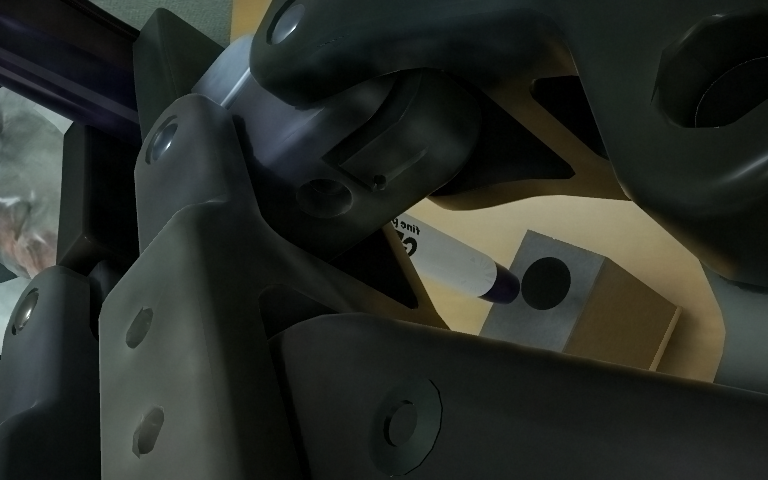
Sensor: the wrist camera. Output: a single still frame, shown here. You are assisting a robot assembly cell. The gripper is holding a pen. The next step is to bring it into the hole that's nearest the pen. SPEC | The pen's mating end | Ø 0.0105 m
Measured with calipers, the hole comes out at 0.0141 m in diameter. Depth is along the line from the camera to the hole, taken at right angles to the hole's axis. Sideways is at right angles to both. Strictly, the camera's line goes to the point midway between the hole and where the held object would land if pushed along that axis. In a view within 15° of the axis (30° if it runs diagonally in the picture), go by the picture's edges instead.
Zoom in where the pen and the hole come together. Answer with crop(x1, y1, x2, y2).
crop(340, 160, 580, 400)
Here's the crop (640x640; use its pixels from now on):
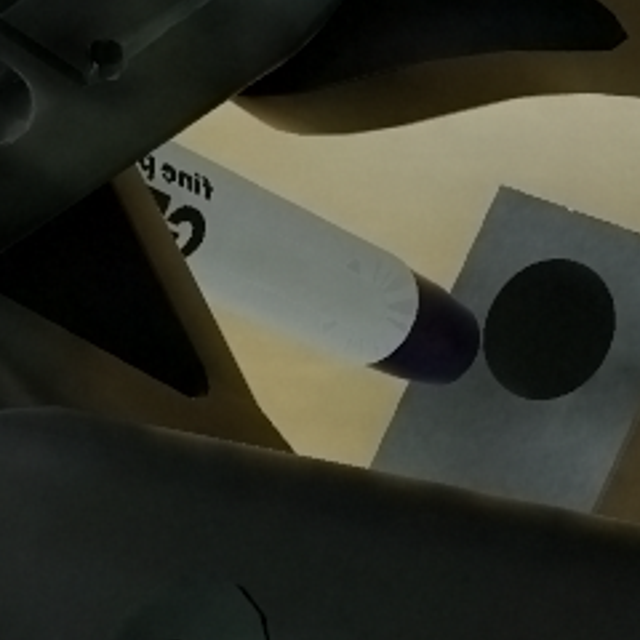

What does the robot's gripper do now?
Move the pen 6.0 mm toward the top of the picture and 1.9 mm nearer to the camera. Then slide it straight in.
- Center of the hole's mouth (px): [547, 328]
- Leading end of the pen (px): [453, 348]
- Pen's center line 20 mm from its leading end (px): [332, 289]
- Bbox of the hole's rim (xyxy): [483, 258, 615, 400]
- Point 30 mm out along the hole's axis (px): [380, 231]
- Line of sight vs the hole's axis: 33°
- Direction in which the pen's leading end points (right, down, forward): [0.63, 0.30, 0.71]
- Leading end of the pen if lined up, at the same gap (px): [499, 300]
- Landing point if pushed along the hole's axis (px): [502, 374]
